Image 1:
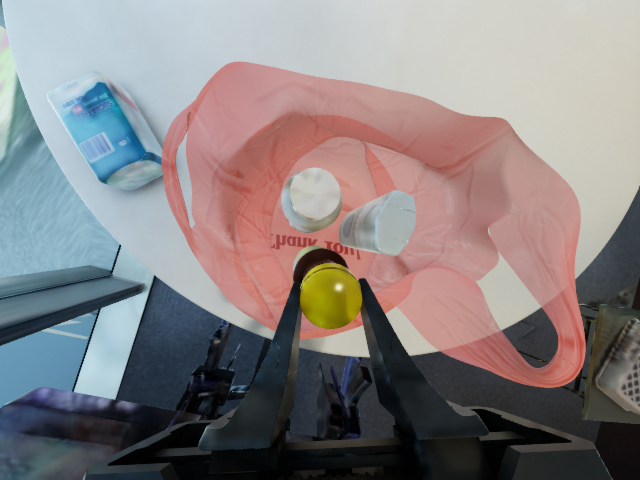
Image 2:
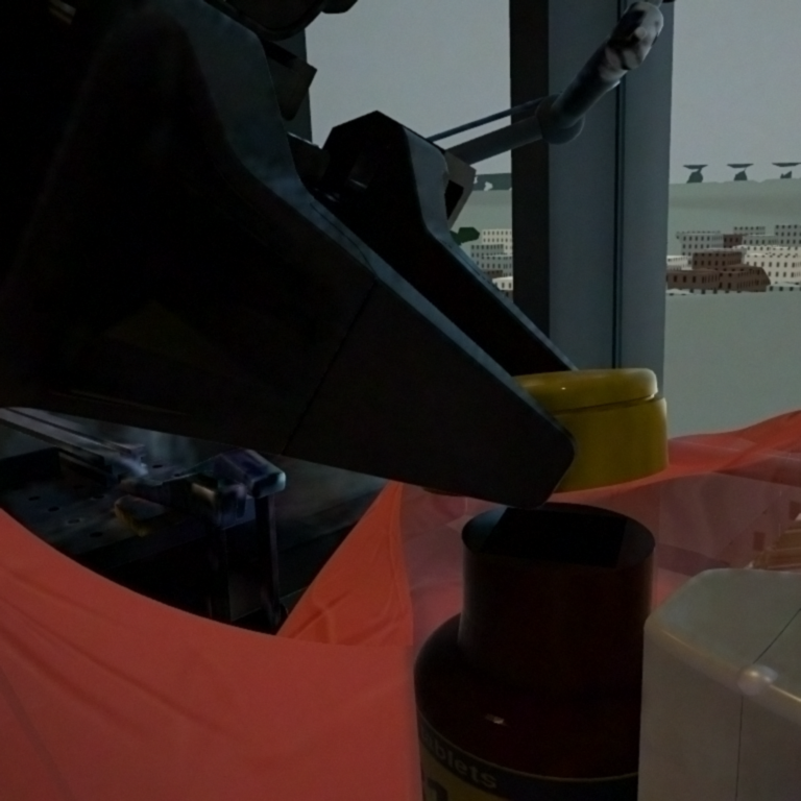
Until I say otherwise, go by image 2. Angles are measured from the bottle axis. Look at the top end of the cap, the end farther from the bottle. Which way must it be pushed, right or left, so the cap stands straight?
Right
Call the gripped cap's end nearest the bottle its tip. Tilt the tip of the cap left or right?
Left
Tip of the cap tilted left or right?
Right
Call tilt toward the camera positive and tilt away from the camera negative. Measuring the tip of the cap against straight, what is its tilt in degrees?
+9°
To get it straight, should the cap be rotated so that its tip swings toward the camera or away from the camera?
Away from the camera
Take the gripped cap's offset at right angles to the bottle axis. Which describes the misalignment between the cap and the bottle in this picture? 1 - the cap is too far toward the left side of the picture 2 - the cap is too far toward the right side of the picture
1
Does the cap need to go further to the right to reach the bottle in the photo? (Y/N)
Y
